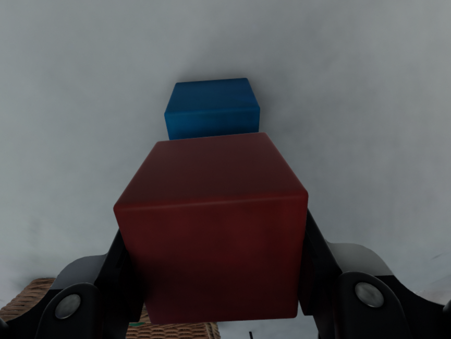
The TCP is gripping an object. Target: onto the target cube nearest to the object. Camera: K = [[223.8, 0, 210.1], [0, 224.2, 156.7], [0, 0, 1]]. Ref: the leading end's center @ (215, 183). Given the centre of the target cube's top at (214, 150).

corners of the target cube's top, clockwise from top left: (162, 113), (261, 107), (256, 180), (177, 184)
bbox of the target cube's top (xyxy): [162, 107, 261, 184]
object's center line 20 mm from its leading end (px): (215, 208)
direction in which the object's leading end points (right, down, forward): [0.01, -0.41, 0.91]
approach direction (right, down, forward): [0.00, -0.60, 0.80]
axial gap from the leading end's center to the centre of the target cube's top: 24.9 mm
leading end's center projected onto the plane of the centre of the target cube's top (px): (214, 153)
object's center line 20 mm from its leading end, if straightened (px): (216, 216)

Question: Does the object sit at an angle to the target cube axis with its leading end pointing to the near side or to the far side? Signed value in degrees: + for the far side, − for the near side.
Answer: 12.6

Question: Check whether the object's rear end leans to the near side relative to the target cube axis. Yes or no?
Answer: yes

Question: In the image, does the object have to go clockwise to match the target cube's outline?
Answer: Yes.

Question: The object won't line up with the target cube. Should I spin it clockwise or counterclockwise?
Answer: Spin it 1.7° clockwise.

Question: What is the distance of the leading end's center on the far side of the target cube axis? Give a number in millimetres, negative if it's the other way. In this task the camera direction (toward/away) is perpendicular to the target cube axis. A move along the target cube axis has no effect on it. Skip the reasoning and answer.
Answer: 2.3

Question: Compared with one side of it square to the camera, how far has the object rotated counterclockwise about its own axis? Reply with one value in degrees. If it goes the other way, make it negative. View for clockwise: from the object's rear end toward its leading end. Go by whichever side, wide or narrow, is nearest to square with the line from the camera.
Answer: 4.3
